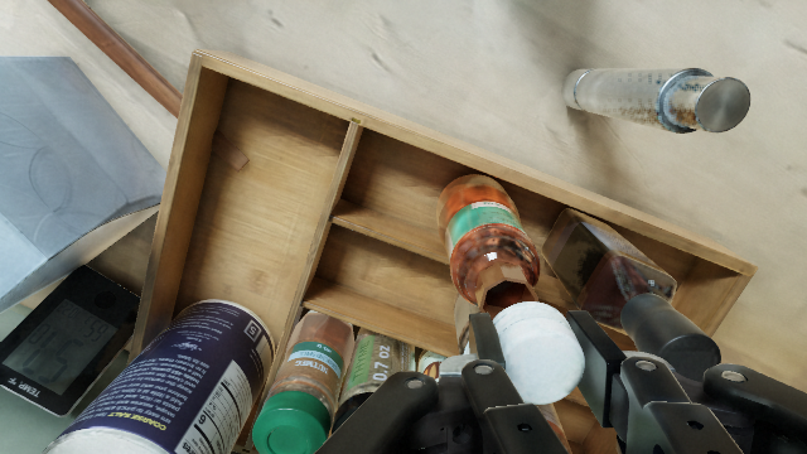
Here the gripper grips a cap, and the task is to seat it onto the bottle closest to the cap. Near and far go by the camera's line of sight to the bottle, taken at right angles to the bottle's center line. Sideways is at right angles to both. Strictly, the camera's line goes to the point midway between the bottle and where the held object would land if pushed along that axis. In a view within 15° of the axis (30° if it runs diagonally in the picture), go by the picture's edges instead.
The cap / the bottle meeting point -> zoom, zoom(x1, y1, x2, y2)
zoom(430, 260, 580, 410)
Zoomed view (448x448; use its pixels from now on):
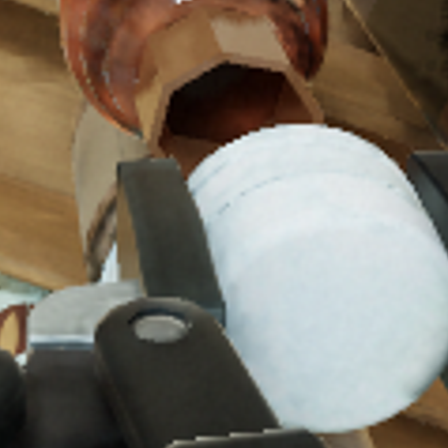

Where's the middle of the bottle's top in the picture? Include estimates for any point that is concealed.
(234, 131)

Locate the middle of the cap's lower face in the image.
(292, 233)

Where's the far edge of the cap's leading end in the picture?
(331, 333)

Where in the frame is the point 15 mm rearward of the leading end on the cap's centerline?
(322, 306)

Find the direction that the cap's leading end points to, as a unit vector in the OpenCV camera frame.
[0.03, -0.30, 0.95]

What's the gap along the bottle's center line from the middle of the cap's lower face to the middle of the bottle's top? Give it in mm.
27.2 mm

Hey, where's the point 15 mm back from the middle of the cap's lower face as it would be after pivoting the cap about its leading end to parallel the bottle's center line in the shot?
(322, 307)

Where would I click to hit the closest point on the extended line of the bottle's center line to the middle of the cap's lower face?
(276, 238)

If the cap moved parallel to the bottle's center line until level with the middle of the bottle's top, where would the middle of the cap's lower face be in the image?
(248, 127)
